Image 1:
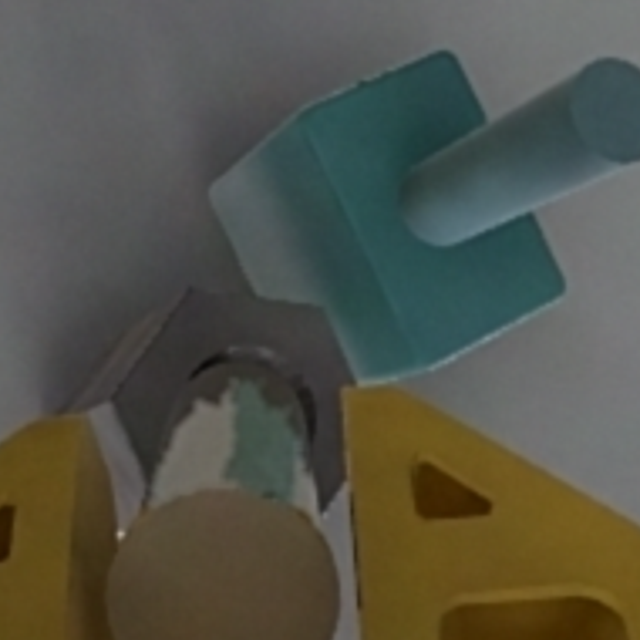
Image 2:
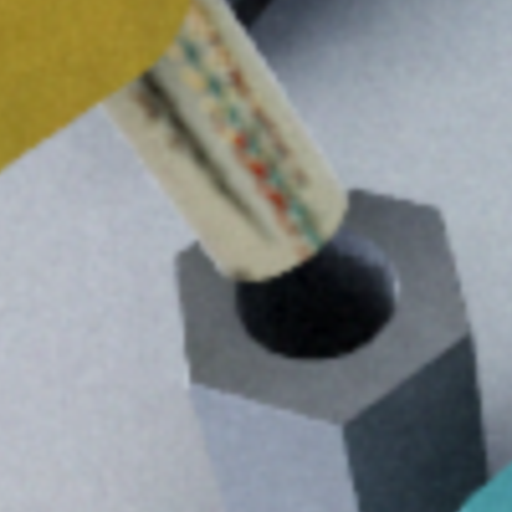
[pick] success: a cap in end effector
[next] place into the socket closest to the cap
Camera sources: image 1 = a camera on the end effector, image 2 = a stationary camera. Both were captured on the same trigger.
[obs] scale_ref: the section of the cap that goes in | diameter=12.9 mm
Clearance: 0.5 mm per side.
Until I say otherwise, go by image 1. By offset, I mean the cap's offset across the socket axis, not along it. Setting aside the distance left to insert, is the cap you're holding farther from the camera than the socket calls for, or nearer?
Nearer

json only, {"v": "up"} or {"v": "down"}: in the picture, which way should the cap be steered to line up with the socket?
{"v": "up"}

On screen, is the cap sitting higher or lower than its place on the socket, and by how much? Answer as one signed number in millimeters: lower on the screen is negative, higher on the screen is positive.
-1 mm

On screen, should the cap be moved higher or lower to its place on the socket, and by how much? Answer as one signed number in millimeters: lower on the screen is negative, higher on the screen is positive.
+1 mm

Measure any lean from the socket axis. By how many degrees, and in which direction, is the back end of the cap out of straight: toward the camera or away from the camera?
21°, toward the camera

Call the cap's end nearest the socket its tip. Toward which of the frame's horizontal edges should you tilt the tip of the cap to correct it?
Toward the bottom edge

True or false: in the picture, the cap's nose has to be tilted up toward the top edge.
False
